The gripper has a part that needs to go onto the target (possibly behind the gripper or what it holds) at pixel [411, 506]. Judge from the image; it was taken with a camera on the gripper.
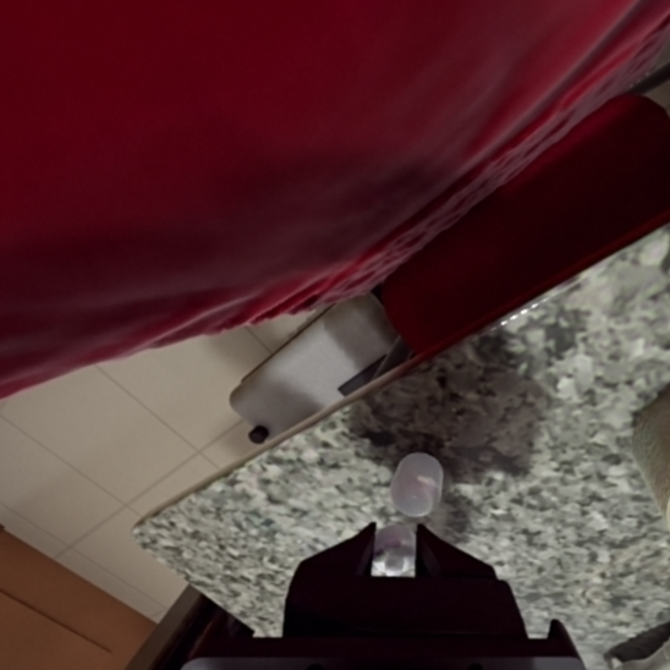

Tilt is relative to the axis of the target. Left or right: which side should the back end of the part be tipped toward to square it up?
Left
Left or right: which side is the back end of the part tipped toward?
Right
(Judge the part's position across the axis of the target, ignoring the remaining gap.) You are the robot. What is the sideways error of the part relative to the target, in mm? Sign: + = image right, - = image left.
-4 mm
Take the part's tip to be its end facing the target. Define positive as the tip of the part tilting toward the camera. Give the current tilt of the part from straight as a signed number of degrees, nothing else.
-8
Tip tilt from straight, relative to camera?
8° away from the camera.
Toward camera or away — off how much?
12 mm away from the camera.
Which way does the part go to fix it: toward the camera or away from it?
Toward the camera, 12 mm.
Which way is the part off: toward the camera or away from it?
Away from the camera, 12 mm.
